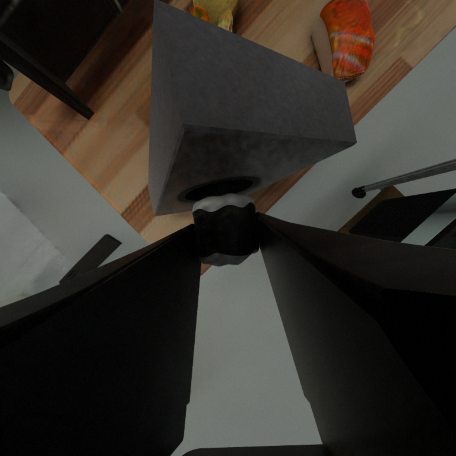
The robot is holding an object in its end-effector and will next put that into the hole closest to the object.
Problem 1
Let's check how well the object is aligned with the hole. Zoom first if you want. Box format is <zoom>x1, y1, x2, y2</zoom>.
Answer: <zoom>180, 160, 310, 290</zoom>
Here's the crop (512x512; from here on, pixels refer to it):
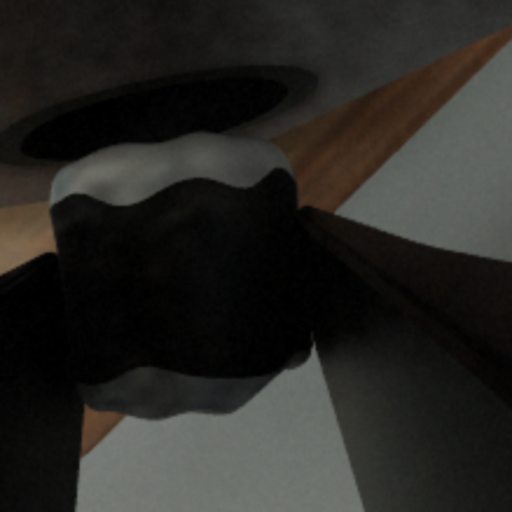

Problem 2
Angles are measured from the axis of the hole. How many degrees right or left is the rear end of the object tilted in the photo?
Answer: 6° left.

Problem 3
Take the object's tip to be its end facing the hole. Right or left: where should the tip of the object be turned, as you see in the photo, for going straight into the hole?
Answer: left

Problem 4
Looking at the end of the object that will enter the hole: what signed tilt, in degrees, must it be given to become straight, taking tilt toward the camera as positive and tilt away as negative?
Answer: 6°
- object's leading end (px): [166, 160]
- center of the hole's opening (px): [154, 125]
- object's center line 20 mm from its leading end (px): [183, 301]
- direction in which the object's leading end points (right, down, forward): [-0.12, -0.99, 0.08]
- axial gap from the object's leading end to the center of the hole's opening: 5 mm
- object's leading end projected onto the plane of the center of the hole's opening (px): [158, 123]
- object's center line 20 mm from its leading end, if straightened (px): [197, 299]
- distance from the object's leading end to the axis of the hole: 1 mm
